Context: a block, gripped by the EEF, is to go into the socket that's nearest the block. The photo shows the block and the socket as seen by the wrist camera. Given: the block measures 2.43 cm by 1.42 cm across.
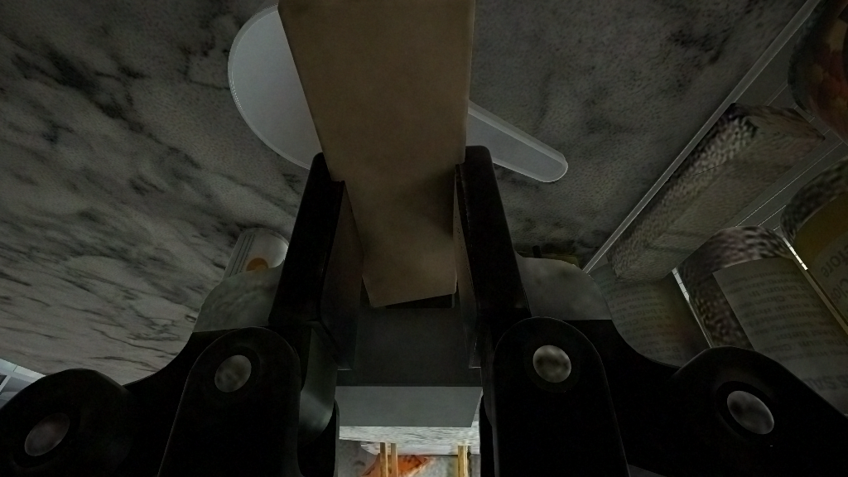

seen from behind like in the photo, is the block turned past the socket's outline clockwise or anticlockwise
anticlockwise
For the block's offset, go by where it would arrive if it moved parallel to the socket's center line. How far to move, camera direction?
1.6 mm away from the camera.
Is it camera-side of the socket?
Yes.
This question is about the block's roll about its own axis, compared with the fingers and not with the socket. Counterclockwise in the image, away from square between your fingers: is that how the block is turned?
Yes
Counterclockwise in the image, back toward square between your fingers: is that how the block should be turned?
No
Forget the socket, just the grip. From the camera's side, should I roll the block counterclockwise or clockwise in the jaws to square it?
clockwise
